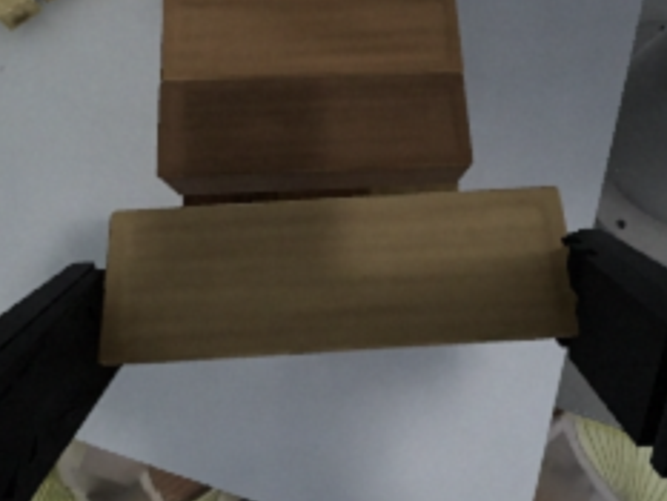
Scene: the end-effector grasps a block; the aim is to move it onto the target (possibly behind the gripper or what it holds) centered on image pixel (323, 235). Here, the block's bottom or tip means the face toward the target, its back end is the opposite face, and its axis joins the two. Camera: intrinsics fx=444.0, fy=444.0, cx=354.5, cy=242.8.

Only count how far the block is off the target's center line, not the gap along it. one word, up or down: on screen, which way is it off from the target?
down
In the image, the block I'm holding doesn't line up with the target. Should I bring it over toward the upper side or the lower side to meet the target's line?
upper
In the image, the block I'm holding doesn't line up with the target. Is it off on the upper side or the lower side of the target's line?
lower
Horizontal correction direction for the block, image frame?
left
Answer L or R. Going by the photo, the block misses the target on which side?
R
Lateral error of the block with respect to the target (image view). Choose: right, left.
Right
